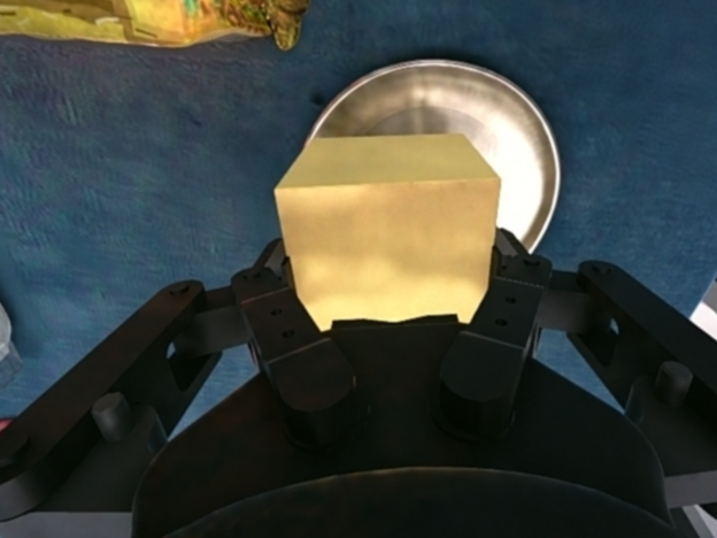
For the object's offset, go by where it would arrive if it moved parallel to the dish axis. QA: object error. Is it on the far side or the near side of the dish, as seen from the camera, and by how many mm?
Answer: Near side, 1 mm

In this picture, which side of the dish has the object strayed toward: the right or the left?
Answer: It has strayed toward the left.

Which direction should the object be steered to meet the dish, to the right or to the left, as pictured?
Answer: It should be steered to the right.

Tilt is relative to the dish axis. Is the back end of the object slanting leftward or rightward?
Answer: It slants rightward.

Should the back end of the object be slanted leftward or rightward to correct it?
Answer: It should be slanted leftward.
